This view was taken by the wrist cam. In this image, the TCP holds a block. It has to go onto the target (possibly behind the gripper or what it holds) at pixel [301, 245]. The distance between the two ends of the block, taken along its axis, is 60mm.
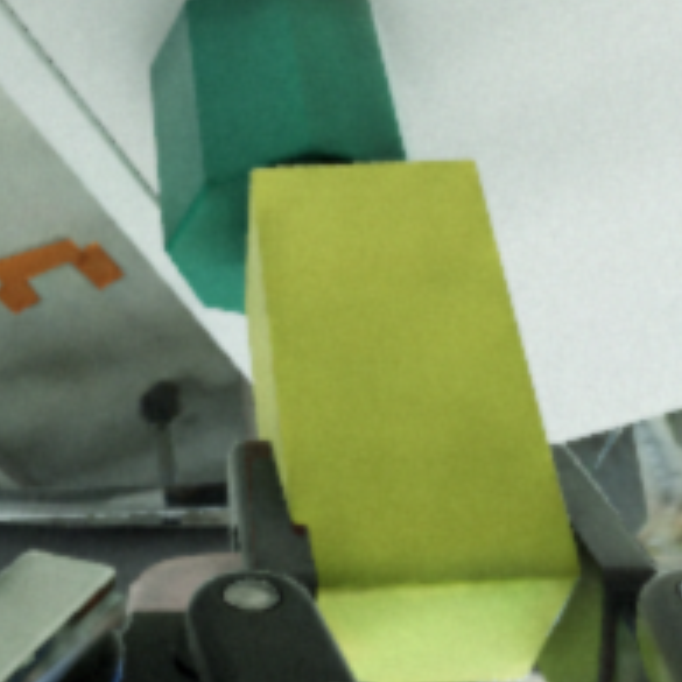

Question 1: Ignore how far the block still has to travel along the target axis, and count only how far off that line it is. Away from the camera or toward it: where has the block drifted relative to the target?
Toward it
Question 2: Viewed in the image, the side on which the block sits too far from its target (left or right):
Right
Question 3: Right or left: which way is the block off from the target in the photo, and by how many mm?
Right, 7.5 mm
